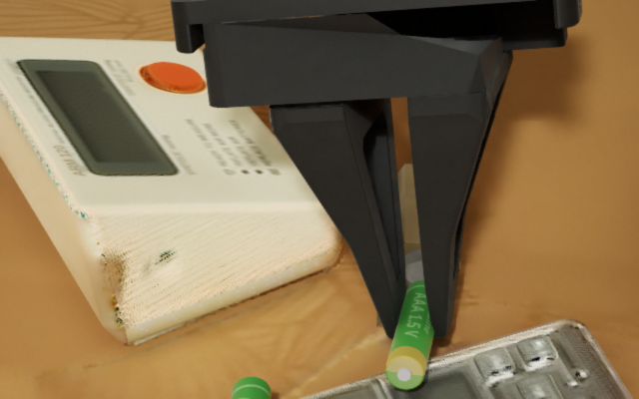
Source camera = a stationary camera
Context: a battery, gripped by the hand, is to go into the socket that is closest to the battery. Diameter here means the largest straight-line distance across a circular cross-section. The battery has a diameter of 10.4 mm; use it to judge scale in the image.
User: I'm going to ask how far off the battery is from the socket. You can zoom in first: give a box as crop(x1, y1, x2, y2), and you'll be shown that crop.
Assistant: crop(300, 179, 520, 399)
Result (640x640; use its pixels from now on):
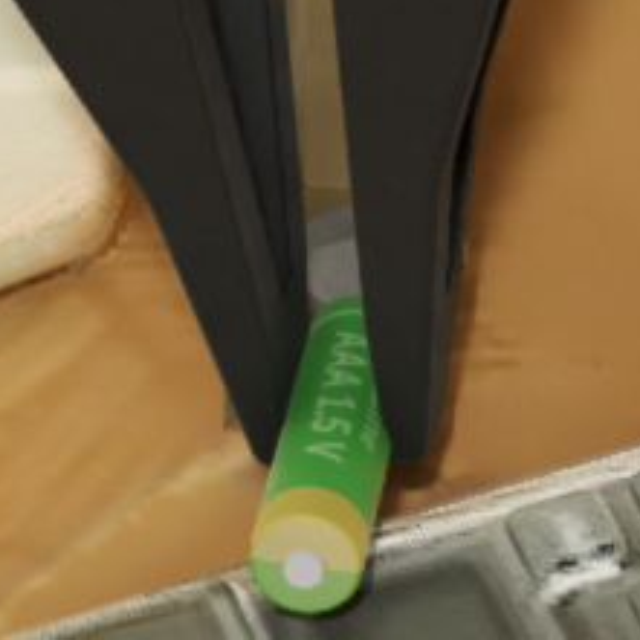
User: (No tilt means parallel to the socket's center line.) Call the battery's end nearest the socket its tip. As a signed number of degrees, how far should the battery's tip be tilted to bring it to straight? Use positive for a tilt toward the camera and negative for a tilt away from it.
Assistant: +10°
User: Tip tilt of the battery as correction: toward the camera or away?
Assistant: As correction, the tip should be tilted 10° toward the camera.
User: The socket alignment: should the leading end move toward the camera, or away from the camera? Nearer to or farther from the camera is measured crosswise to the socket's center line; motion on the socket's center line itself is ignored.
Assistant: Toward
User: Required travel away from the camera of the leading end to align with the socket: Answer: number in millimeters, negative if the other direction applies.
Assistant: -3.5
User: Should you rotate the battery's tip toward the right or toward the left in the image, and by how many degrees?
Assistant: Toward the left, 7°
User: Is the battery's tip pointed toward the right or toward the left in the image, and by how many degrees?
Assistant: Toward the right, 7°
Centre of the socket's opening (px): (357, 263)
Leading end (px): (362, 339)
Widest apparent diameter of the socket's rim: 120 px
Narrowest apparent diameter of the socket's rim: 95 px
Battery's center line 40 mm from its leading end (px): (309, 546)
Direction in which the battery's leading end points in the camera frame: [0.17, -0.42, 0.89]
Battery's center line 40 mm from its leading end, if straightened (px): (365, 611)
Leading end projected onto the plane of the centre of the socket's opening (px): (361, 292)
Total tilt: 12°
